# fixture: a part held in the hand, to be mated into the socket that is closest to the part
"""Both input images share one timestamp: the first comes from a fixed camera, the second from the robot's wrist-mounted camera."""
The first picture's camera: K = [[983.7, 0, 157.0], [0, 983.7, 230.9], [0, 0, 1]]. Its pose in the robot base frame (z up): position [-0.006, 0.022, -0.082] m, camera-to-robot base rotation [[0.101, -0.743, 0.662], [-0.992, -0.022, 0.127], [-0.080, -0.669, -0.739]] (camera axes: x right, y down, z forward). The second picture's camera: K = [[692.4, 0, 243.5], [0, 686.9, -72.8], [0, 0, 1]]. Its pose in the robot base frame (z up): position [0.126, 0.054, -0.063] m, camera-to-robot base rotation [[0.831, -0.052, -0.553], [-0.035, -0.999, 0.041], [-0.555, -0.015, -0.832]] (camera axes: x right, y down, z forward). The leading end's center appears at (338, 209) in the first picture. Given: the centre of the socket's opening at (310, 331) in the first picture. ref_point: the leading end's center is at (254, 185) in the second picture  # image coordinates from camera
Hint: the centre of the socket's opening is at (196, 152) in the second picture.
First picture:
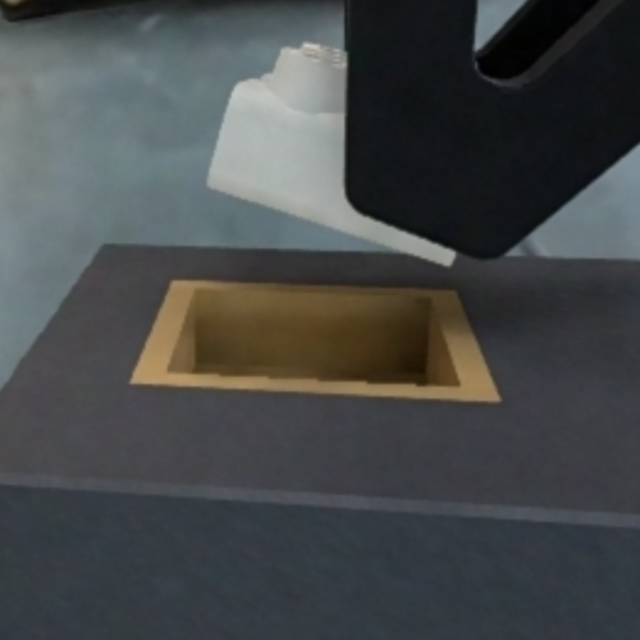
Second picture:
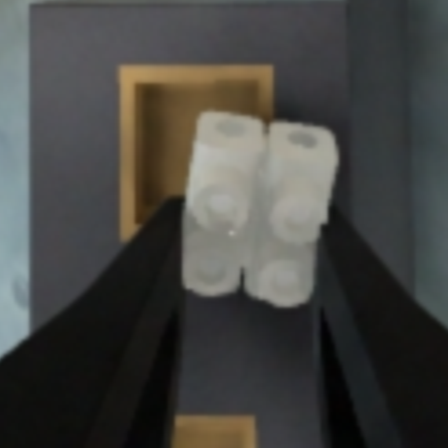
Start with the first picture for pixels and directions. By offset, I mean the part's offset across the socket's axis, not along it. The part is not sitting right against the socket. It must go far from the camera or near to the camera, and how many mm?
Near to the camera, by 10.1 mm.
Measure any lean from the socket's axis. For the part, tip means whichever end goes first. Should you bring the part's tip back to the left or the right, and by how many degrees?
The right, 15°
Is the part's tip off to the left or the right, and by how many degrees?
The left, 15°
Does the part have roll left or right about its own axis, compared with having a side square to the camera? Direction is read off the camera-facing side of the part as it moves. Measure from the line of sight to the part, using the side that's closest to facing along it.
left
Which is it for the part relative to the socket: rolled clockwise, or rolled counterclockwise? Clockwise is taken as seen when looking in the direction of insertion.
clockwise
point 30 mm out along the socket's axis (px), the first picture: (320, 9)
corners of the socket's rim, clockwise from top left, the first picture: (194, 288), (431, 297), (461, 387), (165, 372)
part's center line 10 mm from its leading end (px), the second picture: (254, 225)
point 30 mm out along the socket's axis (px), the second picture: (173, 218)
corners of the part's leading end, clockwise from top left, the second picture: (201, 109), (331, 128), (304, 257), (180, 239)
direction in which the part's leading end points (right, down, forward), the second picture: [0.02, -0.22, 0.98]
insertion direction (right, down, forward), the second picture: [0.03, 0.04, 1.00]
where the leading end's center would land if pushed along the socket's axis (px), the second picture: (255, 167)
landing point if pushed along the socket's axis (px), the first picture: (335, 296)
